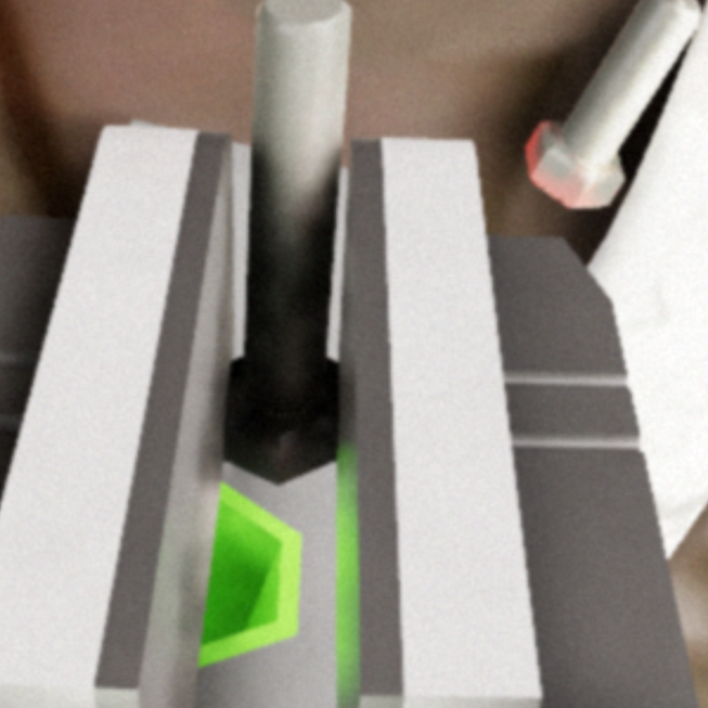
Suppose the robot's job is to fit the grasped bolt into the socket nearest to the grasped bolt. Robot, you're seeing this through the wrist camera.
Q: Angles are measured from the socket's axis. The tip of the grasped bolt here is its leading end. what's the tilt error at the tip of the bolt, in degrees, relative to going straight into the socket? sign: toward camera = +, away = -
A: +5°

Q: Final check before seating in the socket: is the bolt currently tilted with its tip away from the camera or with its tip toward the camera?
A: It is tilted with its tip 5° toward the camera.

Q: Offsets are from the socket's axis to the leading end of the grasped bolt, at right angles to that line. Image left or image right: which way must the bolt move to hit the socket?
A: Image left

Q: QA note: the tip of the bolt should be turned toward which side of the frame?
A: Left

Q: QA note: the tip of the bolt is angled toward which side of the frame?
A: Right
